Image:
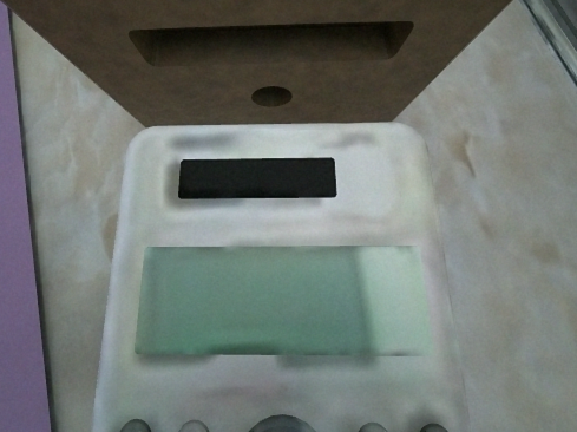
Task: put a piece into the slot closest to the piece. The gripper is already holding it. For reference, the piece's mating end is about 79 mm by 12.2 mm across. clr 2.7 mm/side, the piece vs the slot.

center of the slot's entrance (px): (271, 45)
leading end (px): (274, 128)
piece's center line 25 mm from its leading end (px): (275, 220)
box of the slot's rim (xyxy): [123, 20, 418, 67]
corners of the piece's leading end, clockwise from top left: (138, 124), (414, 119), (395, 132), (157, 136)
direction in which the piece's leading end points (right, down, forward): [-0.01, -0.97, 0.24]
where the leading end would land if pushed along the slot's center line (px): (271, 46)
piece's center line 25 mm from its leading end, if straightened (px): (278, 219)
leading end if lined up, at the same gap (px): (274, 128)

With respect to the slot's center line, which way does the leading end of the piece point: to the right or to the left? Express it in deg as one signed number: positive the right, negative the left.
1.4

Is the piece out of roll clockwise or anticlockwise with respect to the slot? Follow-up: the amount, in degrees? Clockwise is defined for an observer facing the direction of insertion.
anticlockwise, 1.1 deg

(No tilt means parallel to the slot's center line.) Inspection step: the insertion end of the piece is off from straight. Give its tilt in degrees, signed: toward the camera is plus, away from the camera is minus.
4.7°
